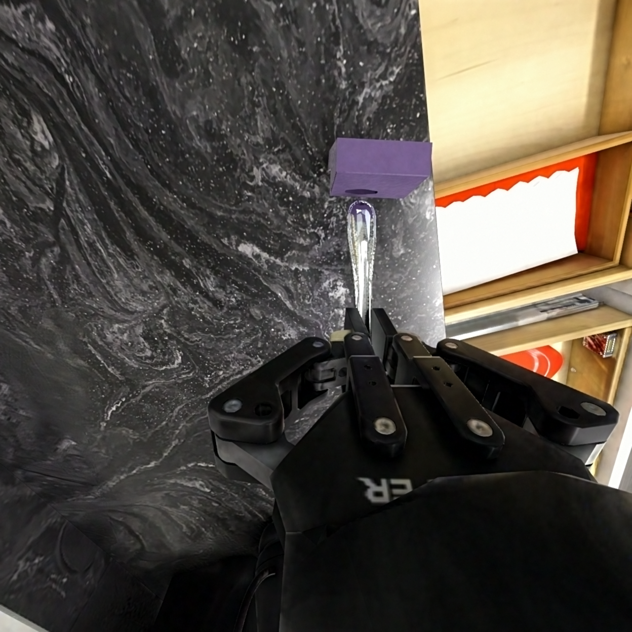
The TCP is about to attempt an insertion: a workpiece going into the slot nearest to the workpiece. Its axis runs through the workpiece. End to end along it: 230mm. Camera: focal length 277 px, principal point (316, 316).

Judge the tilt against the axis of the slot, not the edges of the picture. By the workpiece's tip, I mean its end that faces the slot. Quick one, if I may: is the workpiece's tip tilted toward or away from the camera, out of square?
Away
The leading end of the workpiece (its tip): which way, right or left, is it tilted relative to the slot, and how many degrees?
Left, 4°
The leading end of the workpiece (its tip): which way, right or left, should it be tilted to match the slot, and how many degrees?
Right, 4°
